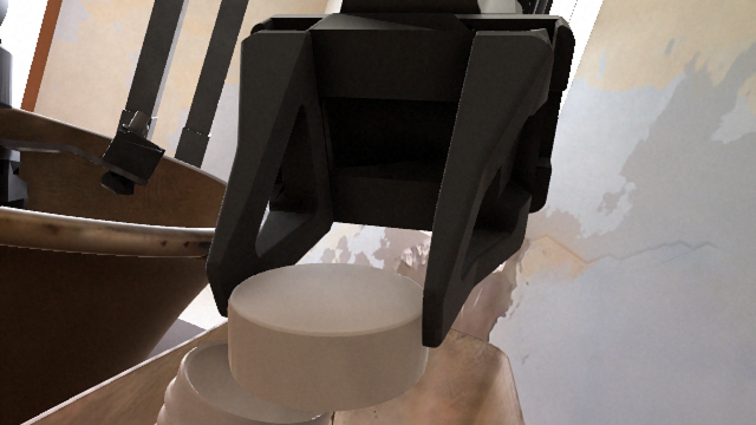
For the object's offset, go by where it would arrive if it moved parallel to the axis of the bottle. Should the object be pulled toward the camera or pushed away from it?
pushed

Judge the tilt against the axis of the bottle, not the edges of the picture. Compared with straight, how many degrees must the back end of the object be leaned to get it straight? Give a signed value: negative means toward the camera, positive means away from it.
+5°

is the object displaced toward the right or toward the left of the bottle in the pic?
toward the right

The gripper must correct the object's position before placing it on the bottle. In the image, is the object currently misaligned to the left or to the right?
To the right

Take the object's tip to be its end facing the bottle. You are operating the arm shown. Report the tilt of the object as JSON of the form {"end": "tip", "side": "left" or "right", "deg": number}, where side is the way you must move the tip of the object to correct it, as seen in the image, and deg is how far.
{"end": "tip", "side": "left", "deg": 16}

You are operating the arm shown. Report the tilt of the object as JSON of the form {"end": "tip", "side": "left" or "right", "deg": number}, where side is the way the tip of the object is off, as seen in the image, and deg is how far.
{"end": "tip", "side": "right", "deg": 16}

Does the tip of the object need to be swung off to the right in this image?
No.
